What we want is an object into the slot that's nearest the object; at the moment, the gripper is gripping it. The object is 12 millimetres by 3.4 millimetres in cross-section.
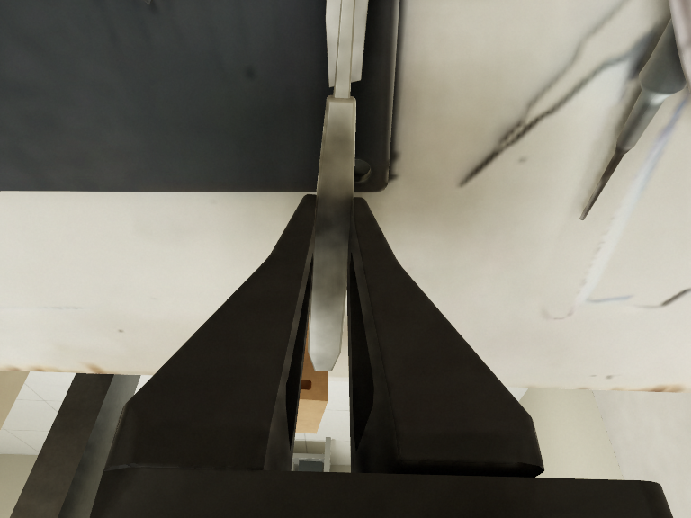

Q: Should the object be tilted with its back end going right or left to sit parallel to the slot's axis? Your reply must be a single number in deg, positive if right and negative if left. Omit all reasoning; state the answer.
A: 8

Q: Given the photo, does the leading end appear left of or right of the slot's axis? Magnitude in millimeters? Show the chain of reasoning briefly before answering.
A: Leading end at (323, 368), slot at (295, 384)
Gap along the axis ≈ 16.0 mm
Pushed straight in, it lands at (317, 387)
Its miss has a component of 22.3 px right
Scale that way ≈ 2.52 px/mm
Offset = 22.3 / 2.52 = 8.8 mm
Answer: right, 8.8 mm

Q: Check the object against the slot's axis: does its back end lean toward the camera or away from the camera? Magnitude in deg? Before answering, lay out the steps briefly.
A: If it were straight, the object would be seen about 28° from end-on
It's seen about 38° from end-on
Its back end leans 38 - 28 = 10° away from the camera, so its leading end points toward the camera
Answer: away, 10°

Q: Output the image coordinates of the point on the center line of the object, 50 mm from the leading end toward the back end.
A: (329, 263)

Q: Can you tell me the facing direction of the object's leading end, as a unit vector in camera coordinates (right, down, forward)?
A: [-0.07, 0.79, 0.61]
